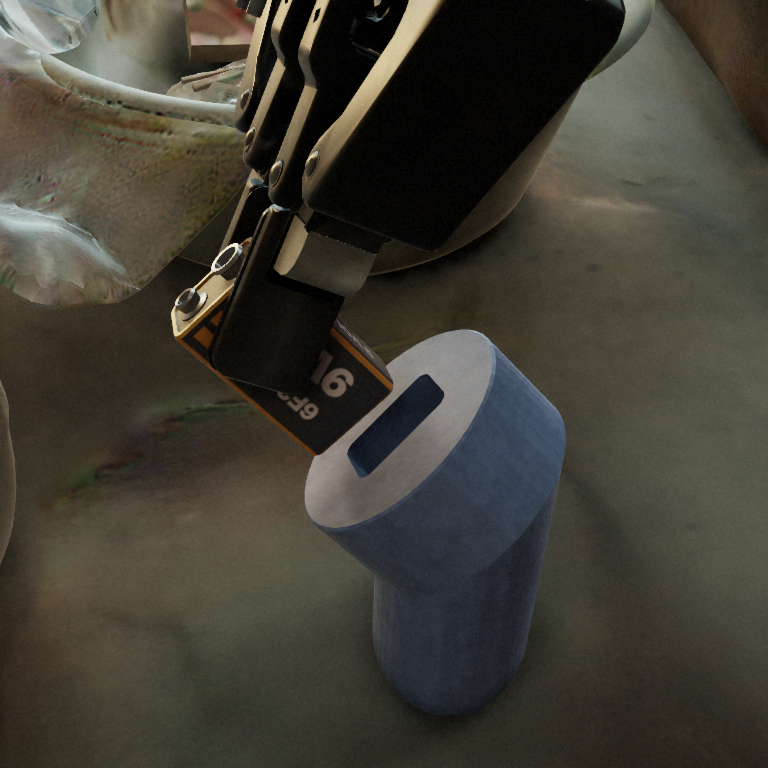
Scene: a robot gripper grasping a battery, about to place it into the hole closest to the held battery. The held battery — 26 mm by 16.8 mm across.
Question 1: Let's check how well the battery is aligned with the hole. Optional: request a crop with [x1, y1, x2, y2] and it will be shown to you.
[150, 140, 560, 550]
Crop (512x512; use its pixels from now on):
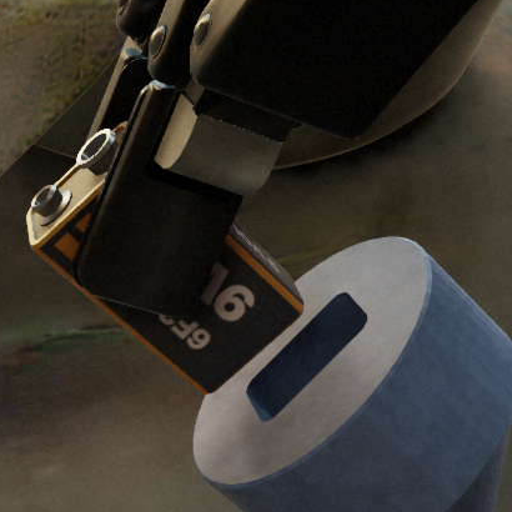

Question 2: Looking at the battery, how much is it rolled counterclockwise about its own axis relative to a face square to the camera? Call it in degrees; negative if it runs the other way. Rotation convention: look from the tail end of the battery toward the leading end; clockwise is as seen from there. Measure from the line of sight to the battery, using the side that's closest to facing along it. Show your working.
Across its leading end, its midline runs from (198,378) to (298,289)
Square to the camera, that would run from (201,385) to (293,283)
So it's rolled about 13° clockwise
Final answer: -13

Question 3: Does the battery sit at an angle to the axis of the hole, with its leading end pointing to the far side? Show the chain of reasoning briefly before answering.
If it were straight, the battery would be seen about 67° from end-on
It's seen about 61° from end-on
Its tail end leans 67 - 61 = 6° to the near side, so its leading end points to the far side
Final answer: yes

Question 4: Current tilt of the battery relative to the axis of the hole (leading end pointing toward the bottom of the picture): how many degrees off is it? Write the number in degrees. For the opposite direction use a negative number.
0

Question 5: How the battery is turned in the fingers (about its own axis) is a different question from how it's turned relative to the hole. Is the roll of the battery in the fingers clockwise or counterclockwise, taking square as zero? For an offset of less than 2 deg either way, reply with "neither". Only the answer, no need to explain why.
clockwise

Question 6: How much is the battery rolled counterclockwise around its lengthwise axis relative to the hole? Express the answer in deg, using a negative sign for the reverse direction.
-7

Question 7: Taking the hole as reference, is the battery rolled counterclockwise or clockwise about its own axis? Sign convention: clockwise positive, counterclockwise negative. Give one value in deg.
7

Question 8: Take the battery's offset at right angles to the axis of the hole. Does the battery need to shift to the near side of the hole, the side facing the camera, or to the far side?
near

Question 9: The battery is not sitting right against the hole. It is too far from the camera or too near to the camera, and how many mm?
Too far from the camera, by 5.0 mm.

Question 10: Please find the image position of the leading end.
(248,334)

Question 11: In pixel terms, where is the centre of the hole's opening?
(305,355)

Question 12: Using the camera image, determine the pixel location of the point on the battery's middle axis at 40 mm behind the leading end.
(99,200)

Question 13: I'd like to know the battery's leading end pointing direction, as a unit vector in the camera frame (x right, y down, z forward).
[0.63, 0.60, 0.50]

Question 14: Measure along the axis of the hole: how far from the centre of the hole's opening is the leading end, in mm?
9.4 mm

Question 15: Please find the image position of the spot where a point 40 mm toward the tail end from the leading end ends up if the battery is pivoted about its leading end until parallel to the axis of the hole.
(95,194)

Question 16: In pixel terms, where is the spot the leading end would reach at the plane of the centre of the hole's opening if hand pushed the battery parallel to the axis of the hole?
(281,364)
